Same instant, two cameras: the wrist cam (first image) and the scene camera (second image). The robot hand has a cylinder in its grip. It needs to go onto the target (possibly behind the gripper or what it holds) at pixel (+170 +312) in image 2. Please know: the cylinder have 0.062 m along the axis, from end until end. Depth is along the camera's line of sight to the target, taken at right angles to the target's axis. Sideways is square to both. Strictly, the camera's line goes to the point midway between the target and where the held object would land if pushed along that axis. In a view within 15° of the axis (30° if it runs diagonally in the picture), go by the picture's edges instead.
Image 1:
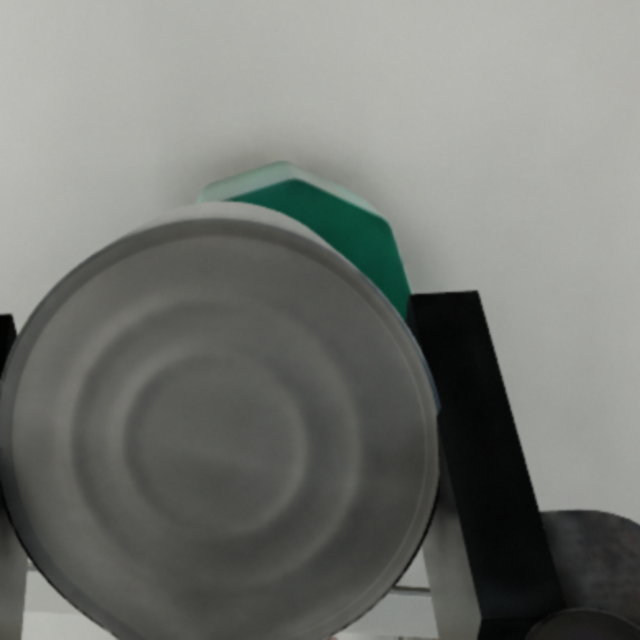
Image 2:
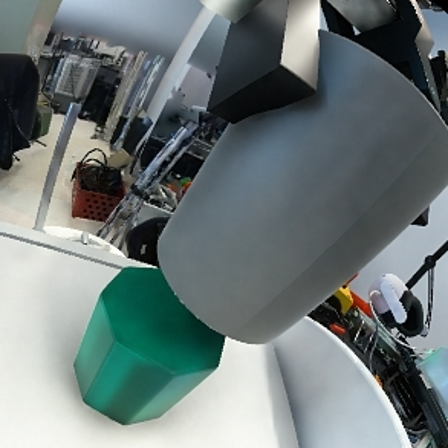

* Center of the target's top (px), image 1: (287, 307)
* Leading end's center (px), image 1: (223, 347)
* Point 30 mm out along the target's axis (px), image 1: (299, 351)
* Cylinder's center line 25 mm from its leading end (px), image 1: (220, 377)
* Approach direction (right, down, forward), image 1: [0.06, -0.14, 0.99]
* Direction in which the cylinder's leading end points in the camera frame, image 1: [0.07, -0.07, 1.00]
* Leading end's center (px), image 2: (225, 278)
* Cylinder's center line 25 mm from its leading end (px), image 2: (283, 212)
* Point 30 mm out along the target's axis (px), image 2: (226, 230)
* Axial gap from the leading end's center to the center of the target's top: 15 mm
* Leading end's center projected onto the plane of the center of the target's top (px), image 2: (198, 312)
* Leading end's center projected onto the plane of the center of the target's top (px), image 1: (223, 325)
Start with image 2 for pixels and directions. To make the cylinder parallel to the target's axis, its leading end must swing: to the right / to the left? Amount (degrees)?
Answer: Right, 3.0°
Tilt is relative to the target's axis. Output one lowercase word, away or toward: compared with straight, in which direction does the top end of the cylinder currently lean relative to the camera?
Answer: toward
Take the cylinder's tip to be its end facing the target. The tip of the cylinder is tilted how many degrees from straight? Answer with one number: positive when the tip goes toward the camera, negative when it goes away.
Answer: -3.1°
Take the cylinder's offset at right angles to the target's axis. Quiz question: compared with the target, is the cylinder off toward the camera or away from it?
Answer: Away from it
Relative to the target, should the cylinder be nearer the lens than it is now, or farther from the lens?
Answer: Nearer
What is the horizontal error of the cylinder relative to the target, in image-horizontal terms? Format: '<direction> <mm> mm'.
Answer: right 7 mm
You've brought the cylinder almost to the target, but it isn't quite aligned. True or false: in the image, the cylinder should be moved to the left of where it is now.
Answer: True
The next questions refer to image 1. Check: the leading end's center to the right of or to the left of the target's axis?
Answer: Left
